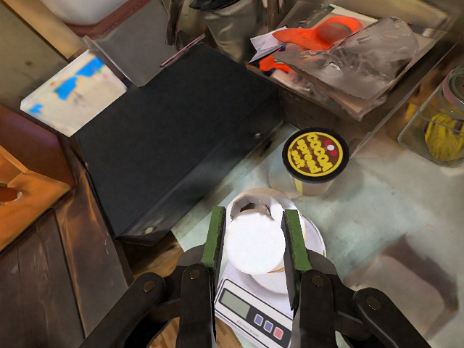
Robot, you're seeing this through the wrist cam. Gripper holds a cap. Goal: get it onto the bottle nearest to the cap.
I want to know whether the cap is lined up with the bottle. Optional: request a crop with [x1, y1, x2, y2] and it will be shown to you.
[170, 178, 340, 348]
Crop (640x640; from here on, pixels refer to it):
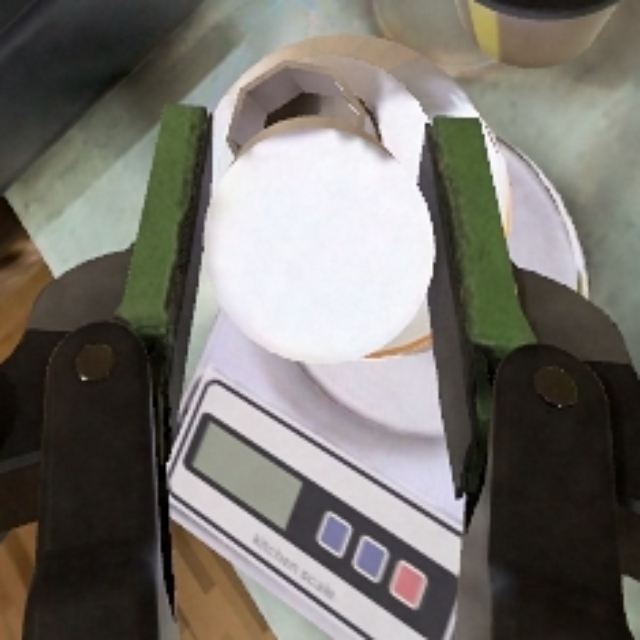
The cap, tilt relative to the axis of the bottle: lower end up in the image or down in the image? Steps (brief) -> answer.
Lower end at (315, 215)
20 mm back along its center line: (317, 247)
If it were straight, that would be at (288, 195)
The difference has a component of 51.6 px down in the image
At about 7.29 px/mm, that's 51.6 / 7.29 = 7.1 mm
Its back end leans asin(7.1 / 20) = 21° that way, so its lower end points up in the image
So: Up
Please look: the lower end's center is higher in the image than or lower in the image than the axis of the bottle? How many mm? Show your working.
Lower end at (315, 215), bottle at (295, 127)
Gap along the axis ≈ 8.3 mm
Pushed straight on, it lands at (324, 222)
Its miss has a component of 96.2 px down in the image
Scale that way ≈ 5.54 px/mm
Offset = 96.2 / 5.54 = 17.4 mm
So: 17.4 mm lower
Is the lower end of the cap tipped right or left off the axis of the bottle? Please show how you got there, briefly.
Lower end at (315, 215)
20 mm back along its center line: (317, 247)
If it were straight, that would be at (288, 195)
The difference has a component of 25.2 px right
At about 6.86 px/mm, that's 25.2 / 6.86 = 3.7 mm
Its back end leans asin(3.7 / 20) = 11° that way, so its lower end points left
So: Left
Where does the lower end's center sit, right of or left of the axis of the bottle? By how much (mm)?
4.7 mm right
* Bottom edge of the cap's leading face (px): (319, 317)
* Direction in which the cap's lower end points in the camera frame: [0.09, 0.08, 0.99]
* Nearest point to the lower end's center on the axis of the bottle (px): (284, 116)
